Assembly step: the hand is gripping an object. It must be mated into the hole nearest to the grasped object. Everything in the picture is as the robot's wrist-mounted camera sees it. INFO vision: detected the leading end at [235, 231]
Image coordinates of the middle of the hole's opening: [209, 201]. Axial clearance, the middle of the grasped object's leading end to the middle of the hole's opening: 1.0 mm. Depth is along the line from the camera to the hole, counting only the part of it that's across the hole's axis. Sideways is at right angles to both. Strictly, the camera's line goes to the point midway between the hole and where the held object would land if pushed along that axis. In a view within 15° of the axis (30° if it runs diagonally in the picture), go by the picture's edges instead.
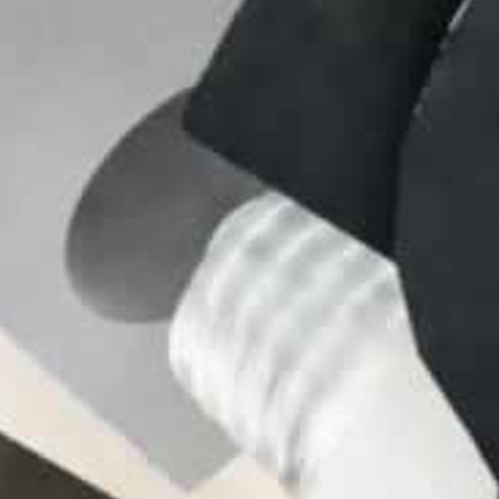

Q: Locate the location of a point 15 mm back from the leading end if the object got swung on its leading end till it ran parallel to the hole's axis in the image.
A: [330, 343]

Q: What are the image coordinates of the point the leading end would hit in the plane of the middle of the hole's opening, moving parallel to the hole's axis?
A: [229, 224]

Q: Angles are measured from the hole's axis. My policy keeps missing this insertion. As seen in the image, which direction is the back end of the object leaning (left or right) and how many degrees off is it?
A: Right, 6 degrees

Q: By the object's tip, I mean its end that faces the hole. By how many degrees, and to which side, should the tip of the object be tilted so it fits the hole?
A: 6° to the right

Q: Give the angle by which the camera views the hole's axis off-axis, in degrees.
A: 54

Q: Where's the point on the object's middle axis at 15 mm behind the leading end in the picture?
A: [345, 331]

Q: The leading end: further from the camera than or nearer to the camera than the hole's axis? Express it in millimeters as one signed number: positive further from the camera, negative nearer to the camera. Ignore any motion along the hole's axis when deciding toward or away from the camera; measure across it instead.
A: 4.7

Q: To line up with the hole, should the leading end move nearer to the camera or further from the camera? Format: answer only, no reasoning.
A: nearer

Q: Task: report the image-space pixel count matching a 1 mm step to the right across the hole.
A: 11.5

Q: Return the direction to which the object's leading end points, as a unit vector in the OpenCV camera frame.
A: [-0.65, -0.63, 0.43]
